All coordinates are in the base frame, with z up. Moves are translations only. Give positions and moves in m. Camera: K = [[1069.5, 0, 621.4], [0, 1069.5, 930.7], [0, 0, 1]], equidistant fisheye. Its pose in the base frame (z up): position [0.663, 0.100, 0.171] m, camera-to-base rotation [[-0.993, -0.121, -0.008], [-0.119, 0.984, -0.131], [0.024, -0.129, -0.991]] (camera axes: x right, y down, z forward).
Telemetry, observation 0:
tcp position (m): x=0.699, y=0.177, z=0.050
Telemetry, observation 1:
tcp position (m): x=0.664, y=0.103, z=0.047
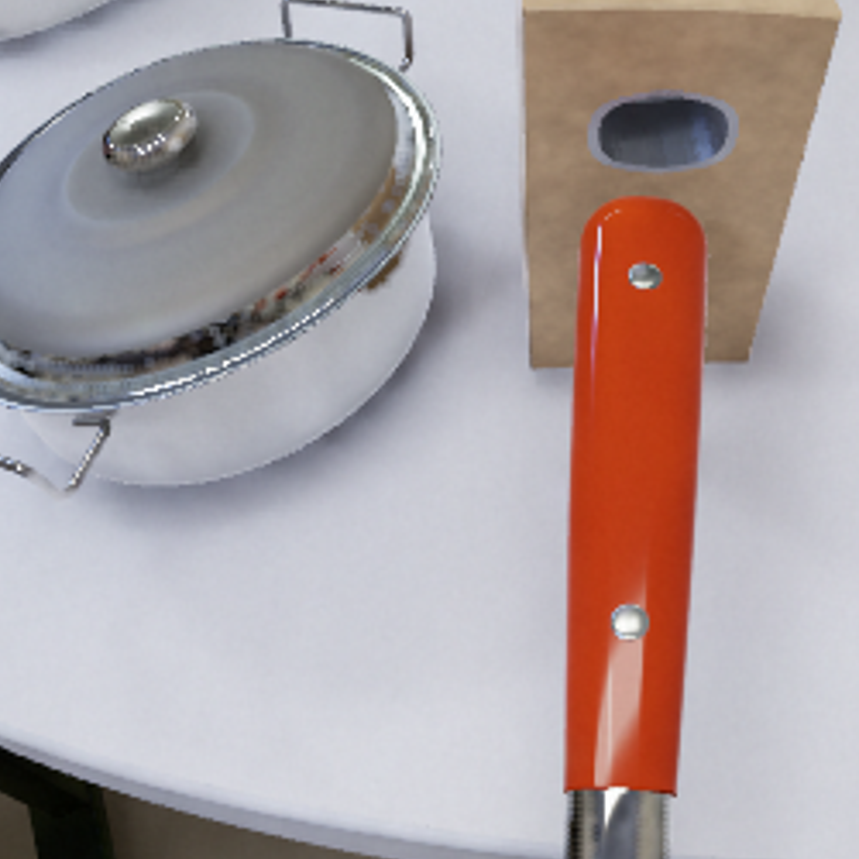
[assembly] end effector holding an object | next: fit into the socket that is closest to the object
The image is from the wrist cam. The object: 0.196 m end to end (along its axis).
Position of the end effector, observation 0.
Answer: x=0.699, y=0.177, z=0.050
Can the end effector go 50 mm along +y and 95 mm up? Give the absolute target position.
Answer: x=0.664, y=0.153, z=0.142
